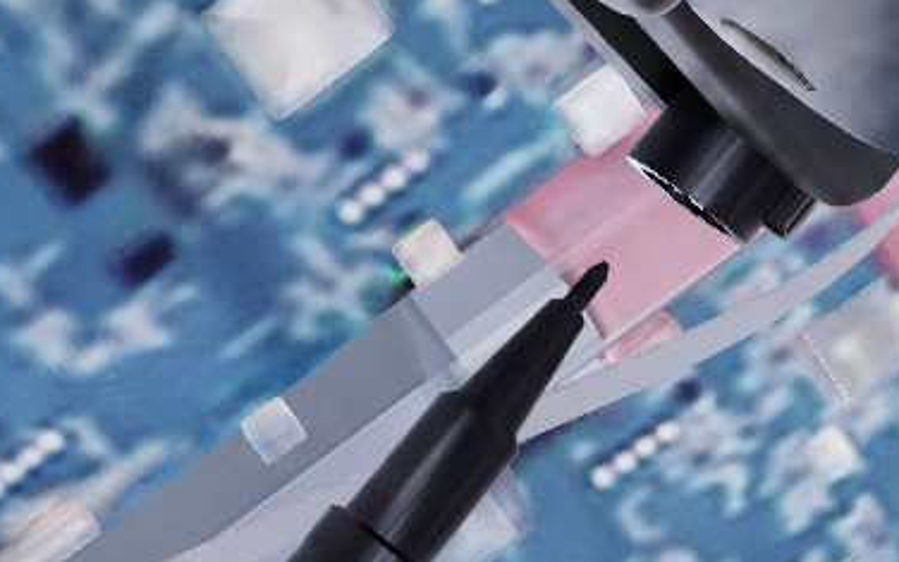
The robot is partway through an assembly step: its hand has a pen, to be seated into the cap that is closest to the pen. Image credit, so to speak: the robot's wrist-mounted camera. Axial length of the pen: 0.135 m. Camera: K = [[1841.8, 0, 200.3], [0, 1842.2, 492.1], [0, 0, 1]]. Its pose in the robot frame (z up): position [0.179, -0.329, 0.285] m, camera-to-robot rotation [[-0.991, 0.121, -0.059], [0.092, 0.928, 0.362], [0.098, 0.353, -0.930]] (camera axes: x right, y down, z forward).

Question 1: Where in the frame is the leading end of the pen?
(606, 263)

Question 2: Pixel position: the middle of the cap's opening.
(686, 200)

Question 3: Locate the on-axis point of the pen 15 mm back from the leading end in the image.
(478, 422)

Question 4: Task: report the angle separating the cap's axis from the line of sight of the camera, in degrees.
85

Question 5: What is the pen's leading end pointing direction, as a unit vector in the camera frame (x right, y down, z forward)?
[0.62, -0.78, -0.04]

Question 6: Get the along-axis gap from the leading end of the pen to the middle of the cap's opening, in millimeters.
7

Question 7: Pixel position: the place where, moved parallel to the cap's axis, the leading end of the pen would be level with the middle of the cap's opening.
(668, 187)

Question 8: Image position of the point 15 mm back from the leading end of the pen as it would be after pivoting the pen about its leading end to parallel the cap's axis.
(476, 421)

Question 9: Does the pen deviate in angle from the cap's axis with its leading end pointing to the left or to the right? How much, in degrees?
1° left

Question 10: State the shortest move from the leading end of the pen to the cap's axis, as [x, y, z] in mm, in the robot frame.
[-1.0, 0.9, 0.8]

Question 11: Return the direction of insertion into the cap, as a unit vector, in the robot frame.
[-0.68, -0.73, -0.03]

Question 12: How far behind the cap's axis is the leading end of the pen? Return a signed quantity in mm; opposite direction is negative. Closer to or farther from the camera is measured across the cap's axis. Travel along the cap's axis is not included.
0
